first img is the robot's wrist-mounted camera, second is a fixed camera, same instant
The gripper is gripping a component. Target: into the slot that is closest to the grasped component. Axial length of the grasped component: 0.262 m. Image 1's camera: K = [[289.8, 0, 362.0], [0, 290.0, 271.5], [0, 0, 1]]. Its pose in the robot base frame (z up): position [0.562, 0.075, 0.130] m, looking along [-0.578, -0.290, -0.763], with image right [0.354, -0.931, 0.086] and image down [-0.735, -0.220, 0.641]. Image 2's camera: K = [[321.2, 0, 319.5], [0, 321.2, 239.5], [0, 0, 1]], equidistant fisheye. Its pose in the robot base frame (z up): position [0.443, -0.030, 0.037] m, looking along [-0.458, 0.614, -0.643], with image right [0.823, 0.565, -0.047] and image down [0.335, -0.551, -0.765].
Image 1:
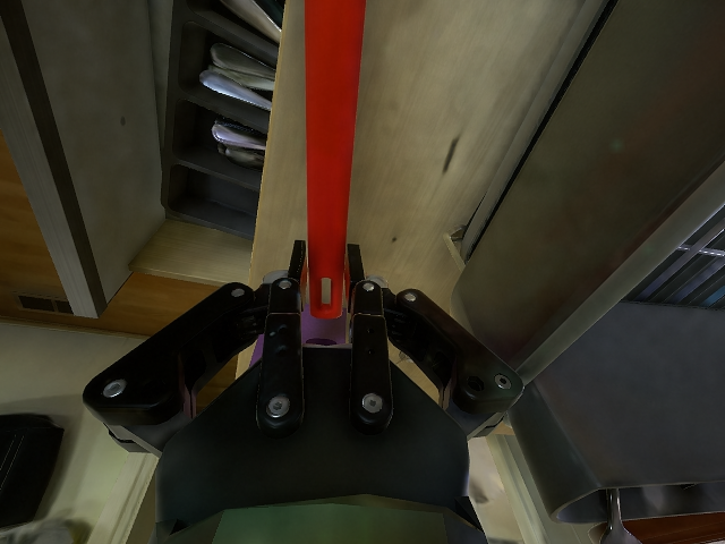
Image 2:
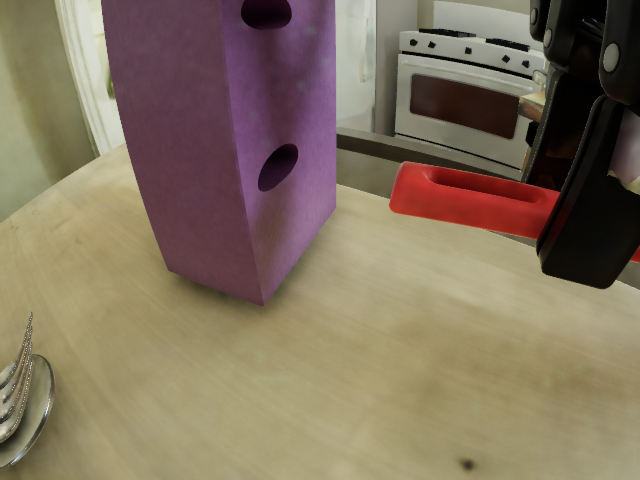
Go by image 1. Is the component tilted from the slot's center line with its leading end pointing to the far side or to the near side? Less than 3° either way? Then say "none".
none
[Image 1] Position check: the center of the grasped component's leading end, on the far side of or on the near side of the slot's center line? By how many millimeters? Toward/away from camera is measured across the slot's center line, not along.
0.4 mm to the near side
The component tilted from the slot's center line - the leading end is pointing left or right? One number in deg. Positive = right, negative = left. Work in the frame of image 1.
3
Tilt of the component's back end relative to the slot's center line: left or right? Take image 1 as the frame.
Left
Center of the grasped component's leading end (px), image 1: (325, 315)
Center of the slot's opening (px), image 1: (321, 344)
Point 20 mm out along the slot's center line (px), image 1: (323, 326)
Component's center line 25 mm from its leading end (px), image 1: (326, 288)
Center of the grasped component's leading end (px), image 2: (393, 183)
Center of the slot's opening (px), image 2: (279, 165)
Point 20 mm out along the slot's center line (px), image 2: (347, 175)
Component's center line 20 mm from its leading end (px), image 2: (472, 197)
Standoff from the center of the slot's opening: 32.3 mm
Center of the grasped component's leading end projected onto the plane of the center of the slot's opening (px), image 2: (278, 164)
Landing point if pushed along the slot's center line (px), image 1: (322, 344)
